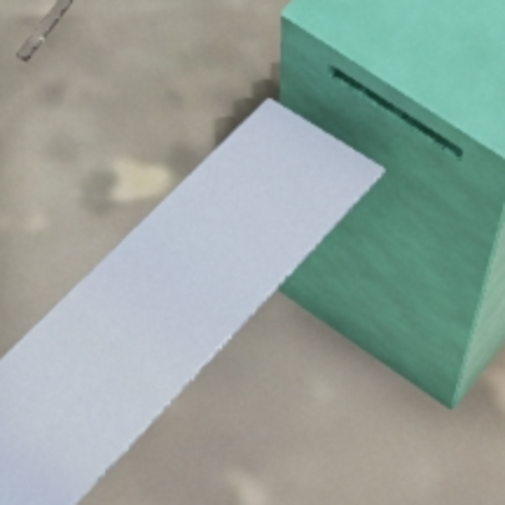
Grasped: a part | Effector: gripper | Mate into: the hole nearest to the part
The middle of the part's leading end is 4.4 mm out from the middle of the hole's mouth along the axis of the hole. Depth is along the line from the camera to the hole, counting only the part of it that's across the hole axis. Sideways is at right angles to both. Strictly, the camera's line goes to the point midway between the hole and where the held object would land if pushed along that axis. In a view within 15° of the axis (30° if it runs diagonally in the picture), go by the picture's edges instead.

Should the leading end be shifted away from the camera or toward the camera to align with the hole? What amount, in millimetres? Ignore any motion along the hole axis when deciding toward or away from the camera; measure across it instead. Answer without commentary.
toward, 9.1 mm
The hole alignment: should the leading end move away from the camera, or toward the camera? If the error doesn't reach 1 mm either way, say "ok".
toward
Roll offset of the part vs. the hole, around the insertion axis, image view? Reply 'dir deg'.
ccw 5.2
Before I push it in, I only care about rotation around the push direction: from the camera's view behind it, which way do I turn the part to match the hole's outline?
Clockwise
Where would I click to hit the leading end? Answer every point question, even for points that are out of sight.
(326, 134)
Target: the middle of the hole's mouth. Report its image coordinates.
(393, 112)
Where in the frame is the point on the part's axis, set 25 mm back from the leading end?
(201, 262)
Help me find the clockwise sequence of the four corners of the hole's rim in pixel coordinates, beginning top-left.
(328, 62), (463, 149), (460, 162), (327, 75)
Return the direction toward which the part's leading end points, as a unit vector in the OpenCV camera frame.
[0.57, -0.65, 0.50]
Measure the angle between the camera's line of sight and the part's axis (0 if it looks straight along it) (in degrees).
63.5 deg
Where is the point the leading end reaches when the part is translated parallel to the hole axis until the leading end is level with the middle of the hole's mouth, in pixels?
(346, 113)
